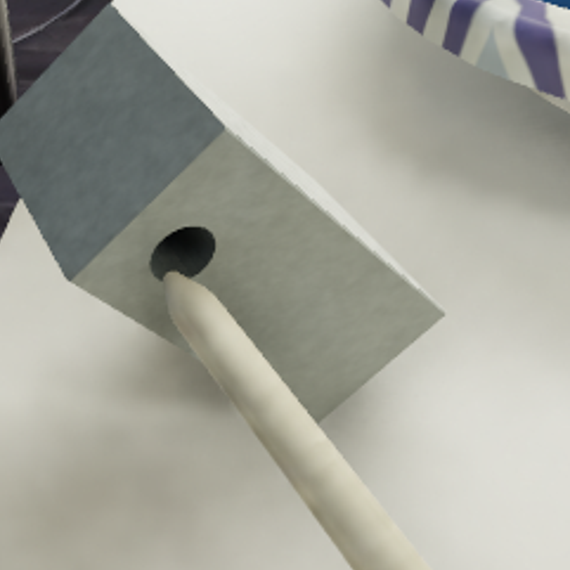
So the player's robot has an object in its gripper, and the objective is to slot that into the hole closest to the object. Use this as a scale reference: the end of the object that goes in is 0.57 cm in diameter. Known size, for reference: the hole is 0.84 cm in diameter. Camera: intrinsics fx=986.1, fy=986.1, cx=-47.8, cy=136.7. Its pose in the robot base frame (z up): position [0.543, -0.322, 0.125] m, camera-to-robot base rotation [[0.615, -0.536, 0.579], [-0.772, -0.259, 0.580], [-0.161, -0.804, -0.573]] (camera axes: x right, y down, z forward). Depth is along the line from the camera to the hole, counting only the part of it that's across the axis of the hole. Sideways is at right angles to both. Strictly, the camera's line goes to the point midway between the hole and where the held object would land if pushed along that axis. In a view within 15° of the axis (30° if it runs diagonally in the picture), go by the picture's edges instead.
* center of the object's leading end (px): (170, 277)
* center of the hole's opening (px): (183, 255)
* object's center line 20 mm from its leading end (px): (269, 409)
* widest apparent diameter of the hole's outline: 72 px
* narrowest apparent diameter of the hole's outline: 49 px
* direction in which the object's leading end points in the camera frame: [-0.36, -0.58, 0.73]

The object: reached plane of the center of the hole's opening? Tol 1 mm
yes
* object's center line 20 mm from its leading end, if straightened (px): (256, 402)
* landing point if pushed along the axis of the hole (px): (167, 273)

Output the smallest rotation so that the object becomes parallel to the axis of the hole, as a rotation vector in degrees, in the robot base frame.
[-5, 4, -5]

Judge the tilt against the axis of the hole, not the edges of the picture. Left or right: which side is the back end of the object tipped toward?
Right

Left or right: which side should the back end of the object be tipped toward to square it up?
Left

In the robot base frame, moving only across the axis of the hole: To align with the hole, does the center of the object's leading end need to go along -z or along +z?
+z

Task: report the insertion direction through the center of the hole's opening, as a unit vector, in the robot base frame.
[0.59, 0.81, 0.00]

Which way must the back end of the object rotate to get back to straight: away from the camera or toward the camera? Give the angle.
Toward the camera, 7°
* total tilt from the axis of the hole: 8 degrees
